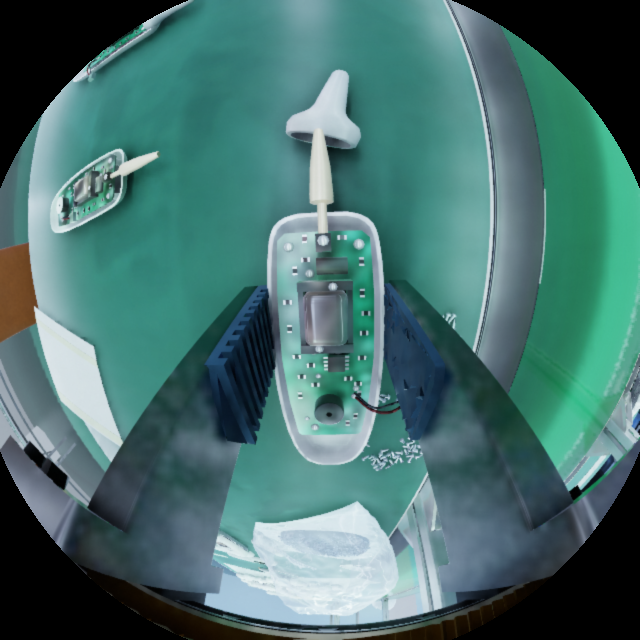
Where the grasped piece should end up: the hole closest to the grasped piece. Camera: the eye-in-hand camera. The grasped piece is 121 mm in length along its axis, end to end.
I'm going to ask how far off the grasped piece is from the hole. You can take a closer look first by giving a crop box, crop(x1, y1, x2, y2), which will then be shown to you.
crop(230, 50, 390, 210)
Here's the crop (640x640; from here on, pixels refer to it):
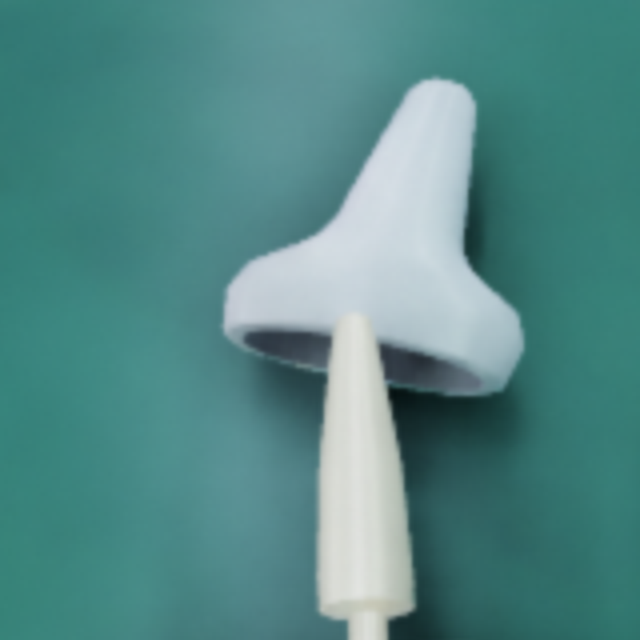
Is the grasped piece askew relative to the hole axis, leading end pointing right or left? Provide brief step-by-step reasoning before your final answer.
Leading end at (353, 321)
20 mm back along its center line: (364, 550)
If it were straight, that would be at (288, 553)
The difference has a component of 71.6 px right
At about 13.78 px/mm, that's 71.6 / 13.78 = 5.2 mm
Its tail end leans asin(5.2 / 20) = 15° that way, so its leading end points left
=> Left
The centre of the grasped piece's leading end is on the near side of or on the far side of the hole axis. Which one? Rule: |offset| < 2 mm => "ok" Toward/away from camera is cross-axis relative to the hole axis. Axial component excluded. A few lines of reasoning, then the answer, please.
Leading end at (353, 321), hole at (361, 358)
Gap along the axis ≈ 2.5 mm
Pushed straight in, it lands at (360, 296)
Its miss has a component of 60.6 px to the near side
Scale that way ≈ 4.44 px/mm
Offset = 60.6 / 4.44 = 13.6 mm
=> Near side
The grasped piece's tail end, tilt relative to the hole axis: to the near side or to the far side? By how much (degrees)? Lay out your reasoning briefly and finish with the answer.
If it were straight, the grasped piece would be seen about 66° from end-on
It's seen about 58° from end-on
Its tail end leans 66 - 58 = 8° to the near side, so its leading end points to the far side
=> 8 degrees to the near side
